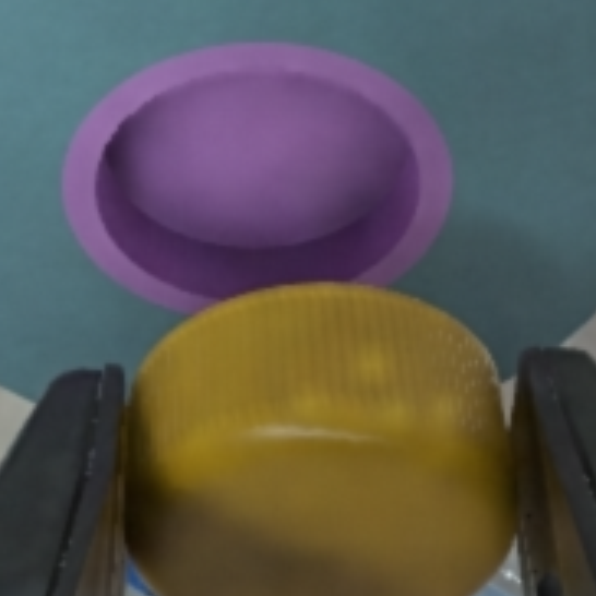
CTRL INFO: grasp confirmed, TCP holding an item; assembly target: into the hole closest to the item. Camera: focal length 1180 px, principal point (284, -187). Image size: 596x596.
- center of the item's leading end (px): (315, 407)
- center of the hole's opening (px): (258, 193)
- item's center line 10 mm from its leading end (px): (322, 534)
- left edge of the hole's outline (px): (95, 199)
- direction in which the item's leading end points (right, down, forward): [-0.03, -0.48, 0.87]
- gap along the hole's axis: 20.8 mm
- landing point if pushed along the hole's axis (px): (304, 205)
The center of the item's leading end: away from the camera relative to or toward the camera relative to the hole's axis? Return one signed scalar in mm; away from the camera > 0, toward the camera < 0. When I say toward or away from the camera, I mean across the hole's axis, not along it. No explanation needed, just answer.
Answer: +1.9
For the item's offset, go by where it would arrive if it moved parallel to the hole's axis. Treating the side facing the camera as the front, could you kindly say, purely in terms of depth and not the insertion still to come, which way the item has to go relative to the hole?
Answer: Toward the front
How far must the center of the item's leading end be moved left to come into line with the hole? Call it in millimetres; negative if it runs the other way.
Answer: +4.3
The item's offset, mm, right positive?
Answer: 4.3 mm
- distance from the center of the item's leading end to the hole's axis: 4.7 mm
